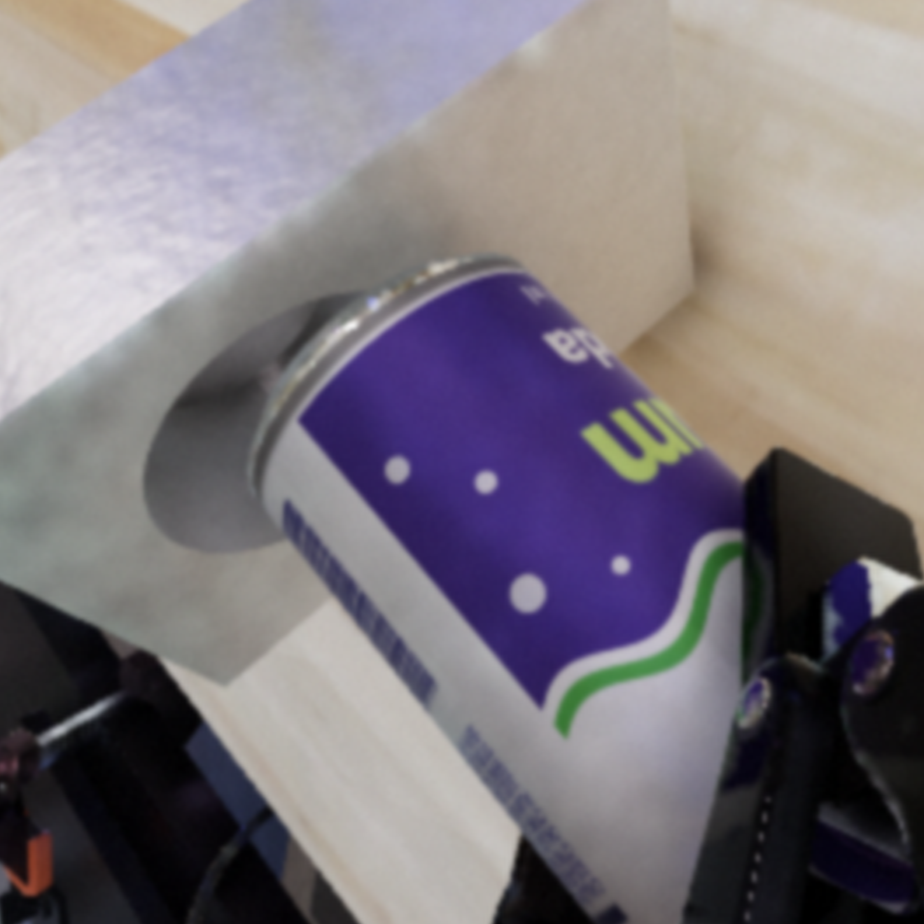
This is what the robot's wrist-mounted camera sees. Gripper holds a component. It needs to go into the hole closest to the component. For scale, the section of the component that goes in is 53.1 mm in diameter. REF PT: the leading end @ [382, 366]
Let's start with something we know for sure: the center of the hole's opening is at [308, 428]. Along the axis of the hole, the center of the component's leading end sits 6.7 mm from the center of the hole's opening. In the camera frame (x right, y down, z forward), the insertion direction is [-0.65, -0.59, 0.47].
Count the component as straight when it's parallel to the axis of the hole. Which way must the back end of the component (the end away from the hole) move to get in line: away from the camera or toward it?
Toward it
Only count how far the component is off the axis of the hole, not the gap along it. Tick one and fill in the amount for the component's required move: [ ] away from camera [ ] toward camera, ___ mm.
Away from camera, 9.3 mm
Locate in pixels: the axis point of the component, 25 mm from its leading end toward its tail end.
[486, 481]
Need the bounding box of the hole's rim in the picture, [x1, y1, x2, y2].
[143, 291, 443, 552]
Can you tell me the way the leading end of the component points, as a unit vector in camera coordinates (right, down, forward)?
[-0.67, -0.67, 0.30]
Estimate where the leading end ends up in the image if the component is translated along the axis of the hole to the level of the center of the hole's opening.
[359, 341]
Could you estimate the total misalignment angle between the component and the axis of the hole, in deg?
11
